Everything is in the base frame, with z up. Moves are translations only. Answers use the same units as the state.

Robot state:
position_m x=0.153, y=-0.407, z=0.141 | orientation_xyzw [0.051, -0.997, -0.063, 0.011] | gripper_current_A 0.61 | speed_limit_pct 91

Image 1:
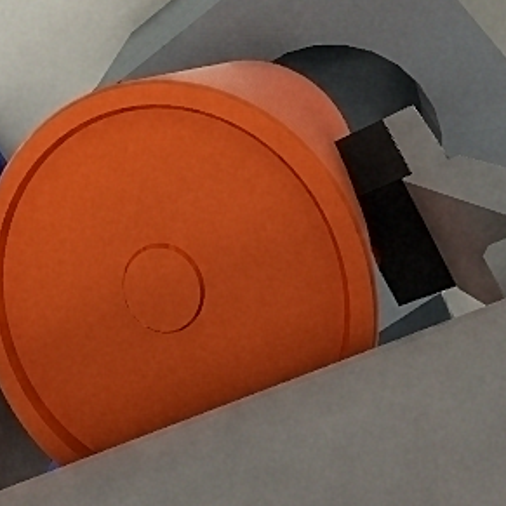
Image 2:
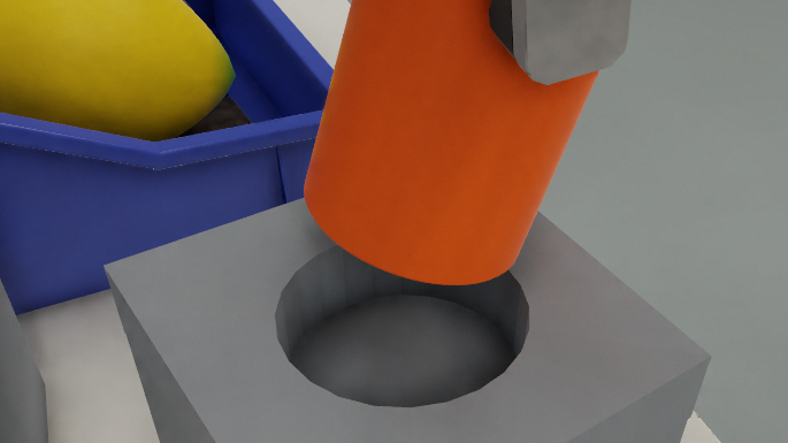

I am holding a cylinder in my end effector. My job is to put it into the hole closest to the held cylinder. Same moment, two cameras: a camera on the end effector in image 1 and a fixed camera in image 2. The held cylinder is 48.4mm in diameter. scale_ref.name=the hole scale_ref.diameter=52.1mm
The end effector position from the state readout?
x=0.153, y=-0.407, z=0.141

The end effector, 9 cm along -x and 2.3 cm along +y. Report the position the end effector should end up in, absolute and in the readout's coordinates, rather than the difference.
x=0.063, y=-0.384, z=0.141
